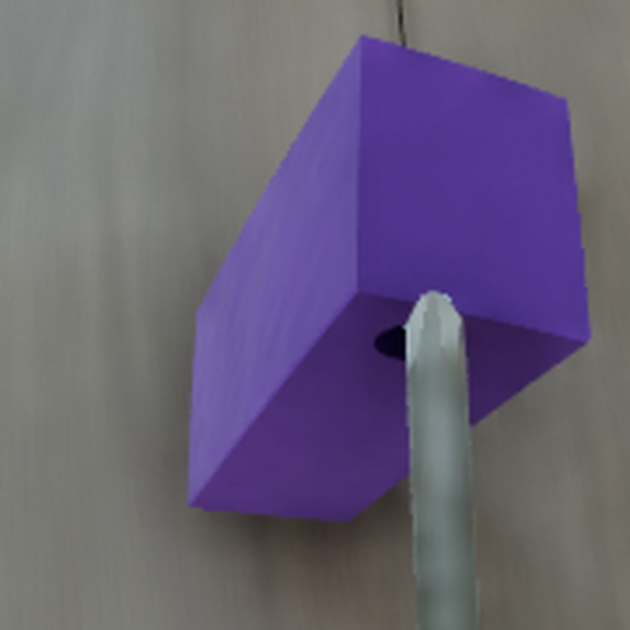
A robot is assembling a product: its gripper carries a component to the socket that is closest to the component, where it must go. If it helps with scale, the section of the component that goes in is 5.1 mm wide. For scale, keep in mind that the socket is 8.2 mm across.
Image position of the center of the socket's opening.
(413, 342)
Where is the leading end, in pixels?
(433, 293)
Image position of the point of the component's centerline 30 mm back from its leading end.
(447, 623)
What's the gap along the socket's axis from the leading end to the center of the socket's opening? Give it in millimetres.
3.4 mm
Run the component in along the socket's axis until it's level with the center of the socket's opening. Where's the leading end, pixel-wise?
(432, 261)
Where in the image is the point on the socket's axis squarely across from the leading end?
(413, 371)
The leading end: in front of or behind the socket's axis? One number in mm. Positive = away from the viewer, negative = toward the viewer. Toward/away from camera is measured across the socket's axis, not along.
-16.3
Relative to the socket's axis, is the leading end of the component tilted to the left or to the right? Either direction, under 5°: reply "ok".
ok
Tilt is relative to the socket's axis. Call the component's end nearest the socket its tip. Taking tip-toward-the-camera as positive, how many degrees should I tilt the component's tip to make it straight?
-4 degrees
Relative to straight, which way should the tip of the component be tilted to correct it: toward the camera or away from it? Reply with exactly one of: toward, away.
away
